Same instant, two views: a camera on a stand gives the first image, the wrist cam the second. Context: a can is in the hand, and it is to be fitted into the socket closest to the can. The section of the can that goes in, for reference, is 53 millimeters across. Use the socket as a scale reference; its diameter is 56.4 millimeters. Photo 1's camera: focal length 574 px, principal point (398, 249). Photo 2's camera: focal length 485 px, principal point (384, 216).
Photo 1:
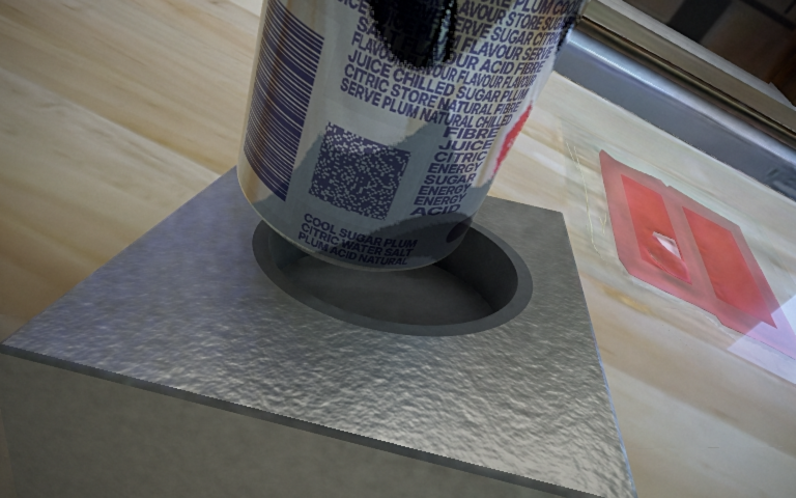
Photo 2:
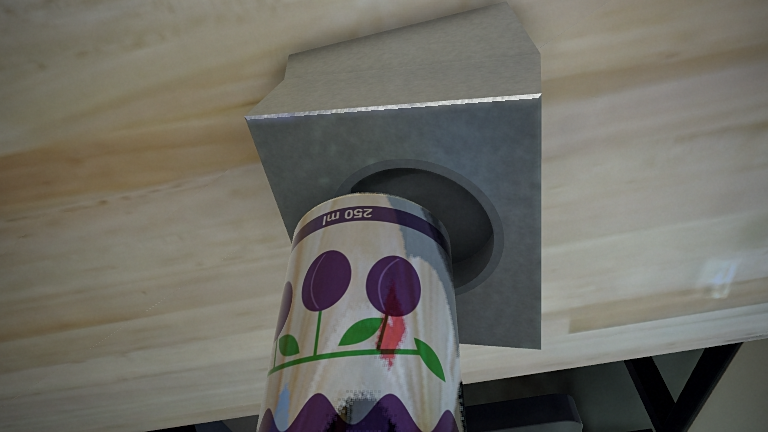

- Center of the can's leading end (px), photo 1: (352, 201)
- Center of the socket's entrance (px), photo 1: (395, 250)
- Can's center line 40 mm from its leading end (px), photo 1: (407, 39)
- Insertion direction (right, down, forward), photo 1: [-0.18, 0.87, 0.46]
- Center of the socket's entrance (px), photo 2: (413, 236)
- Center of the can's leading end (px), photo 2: (372, 236)
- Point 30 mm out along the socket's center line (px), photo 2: (394, 296)
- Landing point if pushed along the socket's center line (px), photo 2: (377, 224)
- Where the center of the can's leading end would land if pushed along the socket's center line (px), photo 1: (347, 228)

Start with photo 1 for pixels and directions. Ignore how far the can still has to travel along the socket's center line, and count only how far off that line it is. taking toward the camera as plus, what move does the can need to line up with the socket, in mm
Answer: +7 mm

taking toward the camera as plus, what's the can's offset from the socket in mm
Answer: -7 mm

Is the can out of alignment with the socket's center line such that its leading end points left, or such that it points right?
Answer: Left

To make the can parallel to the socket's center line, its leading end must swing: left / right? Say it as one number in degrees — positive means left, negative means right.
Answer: -8.7

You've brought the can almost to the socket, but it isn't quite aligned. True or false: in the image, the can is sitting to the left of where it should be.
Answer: True

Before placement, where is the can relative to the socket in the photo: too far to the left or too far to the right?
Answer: It's too far to the left.

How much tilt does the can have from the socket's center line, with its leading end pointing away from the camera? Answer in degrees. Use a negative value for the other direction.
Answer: 14.1

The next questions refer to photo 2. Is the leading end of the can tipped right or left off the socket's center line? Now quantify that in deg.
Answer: Left, 14.8°

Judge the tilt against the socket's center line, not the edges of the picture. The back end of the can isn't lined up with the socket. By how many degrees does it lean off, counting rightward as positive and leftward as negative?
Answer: +14.8°
